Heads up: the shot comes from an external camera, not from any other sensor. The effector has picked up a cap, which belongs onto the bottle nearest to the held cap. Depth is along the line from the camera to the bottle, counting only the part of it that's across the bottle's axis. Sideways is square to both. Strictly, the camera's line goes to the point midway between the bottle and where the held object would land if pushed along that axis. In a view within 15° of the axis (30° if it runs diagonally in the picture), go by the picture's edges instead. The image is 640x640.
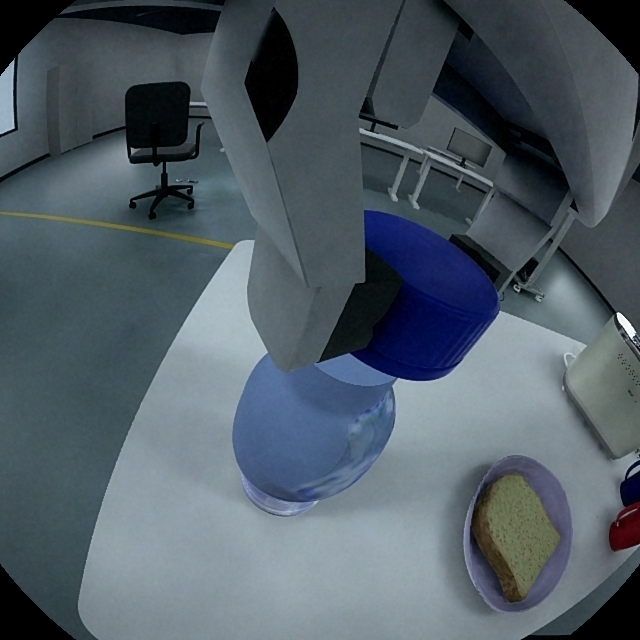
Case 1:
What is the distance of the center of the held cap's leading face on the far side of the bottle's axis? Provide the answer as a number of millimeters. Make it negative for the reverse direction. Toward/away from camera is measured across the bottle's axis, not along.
-3.5

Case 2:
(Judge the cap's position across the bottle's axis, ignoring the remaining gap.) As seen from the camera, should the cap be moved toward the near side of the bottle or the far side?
far

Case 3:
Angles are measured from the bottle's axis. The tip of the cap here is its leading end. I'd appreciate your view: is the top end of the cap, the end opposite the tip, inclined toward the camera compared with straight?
No

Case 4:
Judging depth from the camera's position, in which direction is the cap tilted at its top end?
Away from the camera's position

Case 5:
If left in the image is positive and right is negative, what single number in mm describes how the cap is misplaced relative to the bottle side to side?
-5.8 mm
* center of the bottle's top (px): [354, 336]
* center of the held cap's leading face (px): [391, 312]
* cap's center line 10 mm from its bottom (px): [410, 280]

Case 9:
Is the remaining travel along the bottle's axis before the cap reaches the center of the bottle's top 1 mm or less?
no
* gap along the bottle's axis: 16.2 mm
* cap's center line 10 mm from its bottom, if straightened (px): [408, 280]
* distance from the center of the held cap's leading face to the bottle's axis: 6.8 mm
